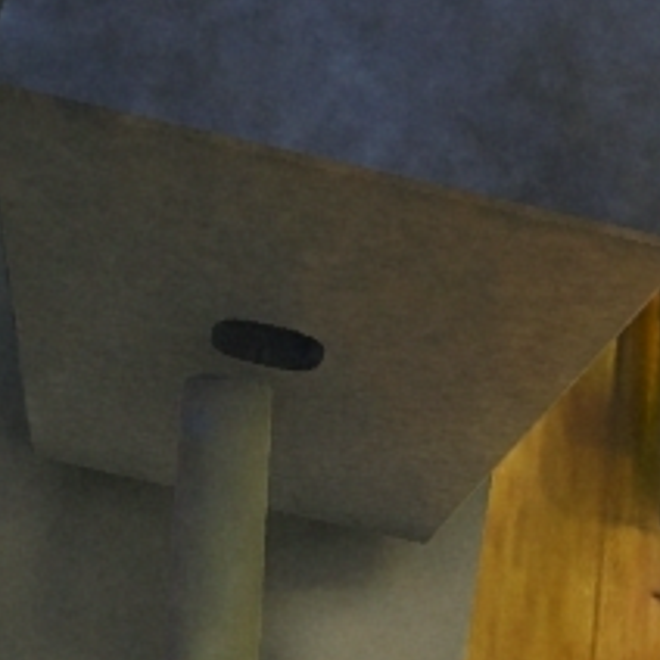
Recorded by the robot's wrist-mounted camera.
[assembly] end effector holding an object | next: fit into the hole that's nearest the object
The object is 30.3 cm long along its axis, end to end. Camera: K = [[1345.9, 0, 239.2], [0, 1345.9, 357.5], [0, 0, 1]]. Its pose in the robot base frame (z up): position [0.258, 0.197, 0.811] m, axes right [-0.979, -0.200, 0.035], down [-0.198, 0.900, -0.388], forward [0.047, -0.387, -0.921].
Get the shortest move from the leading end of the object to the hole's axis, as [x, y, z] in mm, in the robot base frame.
[-3.8, 0.0, -0.1]
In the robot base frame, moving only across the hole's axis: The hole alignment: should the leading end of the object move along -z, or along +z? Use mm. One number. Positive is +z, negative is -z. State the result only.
0
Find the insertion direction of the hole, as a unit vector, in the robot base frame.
[0.00, -1.00, 0.00]
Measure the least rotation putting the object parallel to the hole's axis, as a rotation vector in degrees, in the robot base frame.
[11, 0, -9]
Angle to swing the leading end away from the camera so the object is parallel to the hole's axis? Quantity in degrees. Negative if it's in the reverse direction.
+11
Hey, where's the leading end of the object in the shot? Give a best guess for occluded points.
[226, 380]
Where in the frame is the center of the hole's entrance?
[267, 346]
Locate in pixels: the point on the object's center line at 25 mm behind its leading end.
[215, 597]
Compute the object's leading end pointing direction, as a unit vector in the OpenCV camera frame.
[0.05, -0.98, 0.20]
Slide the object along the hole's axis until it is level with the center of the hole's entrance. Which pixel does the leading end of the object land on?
[235, 339]
